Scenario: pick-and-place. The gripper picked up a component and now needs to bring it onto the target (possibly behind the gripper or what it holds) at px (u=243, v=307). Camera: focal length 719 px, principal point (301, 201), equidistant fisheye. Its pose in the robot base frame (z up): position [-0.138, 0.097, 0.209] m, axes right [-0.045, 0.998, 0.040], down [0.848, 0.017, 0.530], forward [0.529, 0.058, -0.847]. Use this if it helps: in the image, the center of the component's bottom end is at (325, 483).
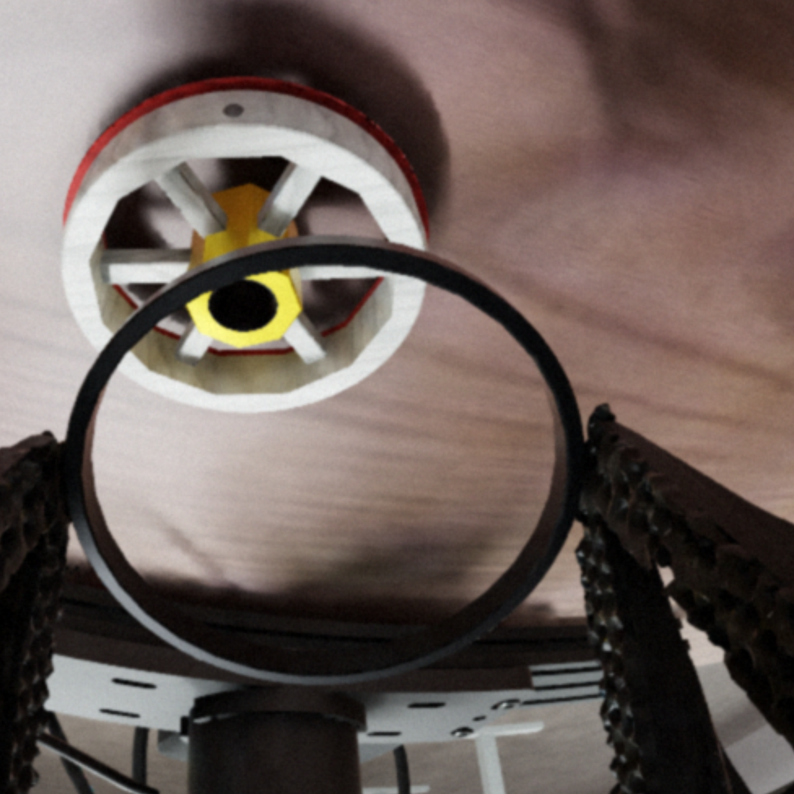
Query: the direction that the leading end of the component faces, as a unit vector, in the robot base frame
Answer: [0.39, 0.06, -0.92]
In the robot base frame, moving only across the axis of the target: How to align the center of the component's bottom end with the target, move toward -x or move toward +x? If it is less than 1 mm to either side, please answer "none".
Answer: -x
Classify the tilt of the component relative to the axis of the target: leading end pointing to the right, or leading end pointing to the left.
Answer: right
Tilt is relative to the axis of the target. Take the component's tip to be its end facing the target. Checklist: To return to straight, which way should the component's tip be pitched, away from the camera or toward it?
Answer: The tip should be pitched 23° toward the camera.
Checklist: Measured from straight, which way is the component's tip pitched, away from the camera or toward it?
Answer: The tip is pitched 23° away from the camera.
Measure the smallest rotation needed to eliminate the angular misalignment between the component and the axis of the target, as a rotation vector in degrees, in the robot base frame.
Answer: [-3, 23, 0]
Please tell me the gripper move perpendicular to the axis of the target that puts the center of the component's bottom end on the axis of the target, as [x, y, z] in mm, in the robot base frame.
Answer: [-4.5, -12.1, 0.0]
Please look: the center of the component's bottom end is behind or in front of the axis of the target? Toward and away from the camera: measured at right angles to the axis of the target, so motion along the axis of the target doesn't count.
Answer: behind
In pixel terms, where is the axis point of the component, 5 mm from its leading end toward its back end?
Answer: (326, 502)
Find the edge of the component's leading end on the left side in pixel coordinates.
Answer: (77, 477)
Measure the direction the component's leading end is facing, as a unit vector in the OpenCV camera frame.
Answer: [0.00, -0.15, 0.99]
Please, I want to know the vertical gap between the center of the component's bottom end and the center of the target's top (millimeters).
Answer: 33.5 mm
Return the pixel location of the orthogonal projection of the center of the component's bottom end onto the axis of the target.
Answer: (238, 465)
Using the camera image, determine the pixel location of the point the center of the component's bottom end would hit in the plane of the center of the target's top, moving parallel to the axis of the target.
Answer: (313, 327)
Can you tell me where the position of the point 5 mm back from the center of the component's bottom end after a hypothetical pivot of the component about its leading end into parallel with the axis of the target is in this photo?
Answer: (327, 512)
